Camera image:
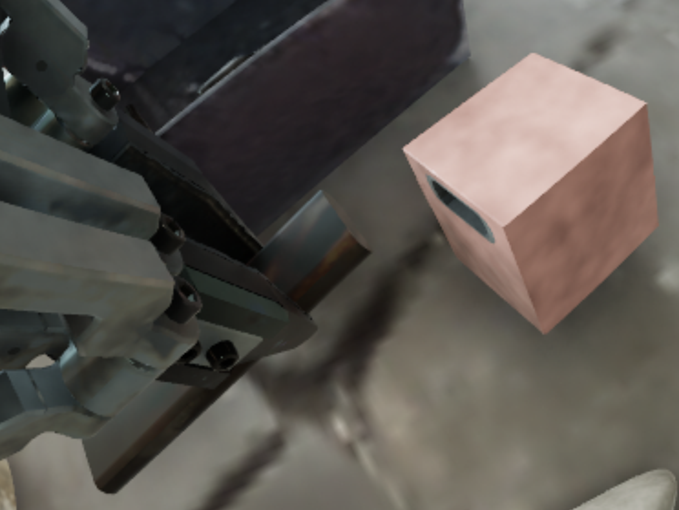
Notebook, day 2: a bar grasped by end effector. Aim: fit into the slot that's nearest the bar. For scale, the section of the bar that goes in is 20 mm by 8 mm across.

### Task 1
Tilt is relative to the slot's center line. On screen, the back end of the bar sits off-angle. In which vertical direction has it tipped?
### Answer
Down
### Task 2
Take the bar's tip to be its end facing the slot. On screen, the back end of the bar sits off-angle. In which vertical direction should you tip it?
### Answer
Up
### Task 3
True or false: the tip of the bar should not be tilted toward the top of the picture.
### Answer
True
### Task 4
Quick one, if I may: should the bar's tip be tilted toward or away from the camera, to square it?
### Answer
Away
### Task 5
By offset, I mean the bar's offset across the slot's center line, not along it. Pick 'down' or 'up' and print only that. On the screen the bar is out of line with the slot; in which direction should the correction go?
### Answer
down
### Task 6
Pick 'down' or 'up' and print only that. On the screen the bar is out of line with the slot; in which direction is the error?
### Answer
up
